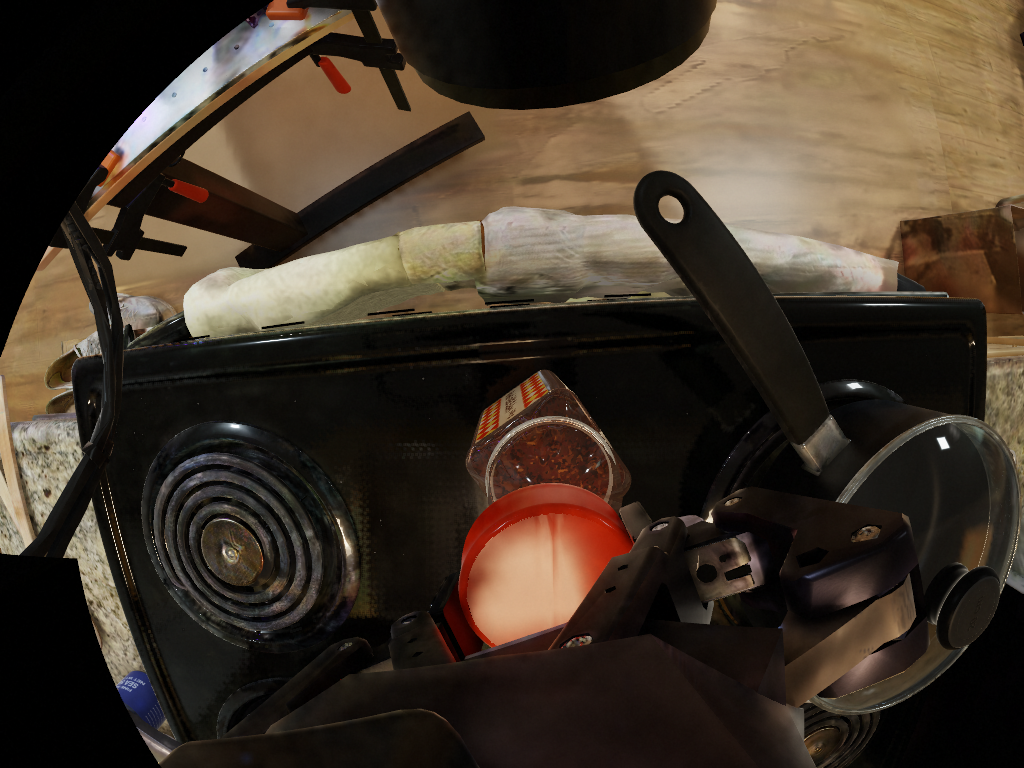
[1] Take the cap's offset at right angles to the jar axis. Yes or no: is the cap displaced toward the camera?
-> No
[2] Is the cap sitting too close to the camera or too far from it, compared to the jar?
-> Too far
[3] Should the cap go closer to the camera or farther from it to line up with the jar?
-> Closer
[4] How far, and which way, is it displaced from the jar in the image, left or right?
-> 8 mm left
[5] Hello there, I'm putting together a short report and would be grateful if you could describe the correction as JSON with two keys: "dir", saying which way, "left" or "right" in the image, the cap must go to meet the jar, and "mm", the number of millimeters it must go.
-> {"dir": "right", "mm": 8}
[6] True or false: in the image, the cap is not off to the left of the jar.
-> False
